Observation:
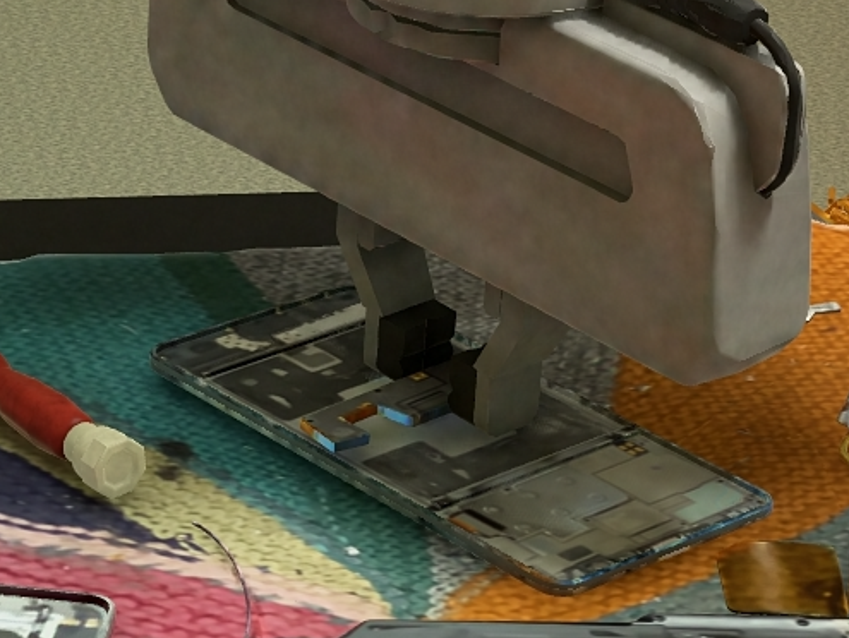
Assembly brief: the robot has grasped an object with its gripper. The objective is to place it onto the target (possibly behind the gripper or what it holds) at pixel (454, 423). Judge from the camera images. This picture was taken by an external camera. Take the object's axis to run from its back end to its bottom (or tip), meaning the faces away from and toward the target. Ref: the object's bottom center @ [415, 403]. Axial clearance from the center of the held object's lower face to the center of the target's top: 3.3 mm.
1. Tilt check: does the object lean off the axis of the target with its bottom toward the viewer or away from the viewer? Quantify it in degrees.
1.2 deg away
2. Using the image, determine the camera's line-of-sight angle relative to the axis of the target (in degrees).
63.3
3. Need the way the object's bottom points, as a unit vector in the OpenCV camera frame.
[-0.04, 0.90, 0.44]
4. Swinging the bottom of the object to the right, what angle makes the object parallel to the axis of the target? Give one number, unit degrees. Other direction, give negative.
-1.0
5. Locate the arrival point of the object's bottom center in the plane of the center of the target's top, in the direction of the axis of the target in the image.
[414, 415]
